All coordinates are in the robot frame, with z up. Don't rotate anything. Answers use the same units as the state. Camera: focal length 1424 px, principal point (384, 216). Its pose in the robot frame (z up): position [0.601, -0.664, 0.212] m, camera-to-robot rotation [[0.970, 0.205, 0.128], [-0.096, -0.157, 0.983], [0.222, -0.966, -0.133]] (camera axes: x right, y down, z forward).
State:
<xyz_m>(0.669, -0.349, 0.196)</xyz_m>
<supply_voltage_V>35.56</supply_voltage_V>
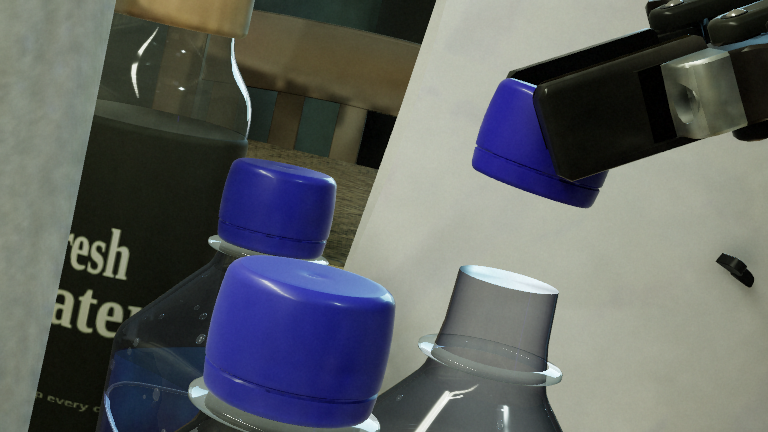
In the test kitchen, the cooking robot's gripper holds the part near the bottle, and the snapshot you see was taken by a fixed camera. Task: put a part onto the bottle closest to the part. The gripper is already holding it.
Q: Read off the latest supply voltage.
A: 35.56 V
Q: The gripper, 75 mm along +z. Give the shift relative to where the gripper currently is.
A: (0.000, 0.000, 0.075)
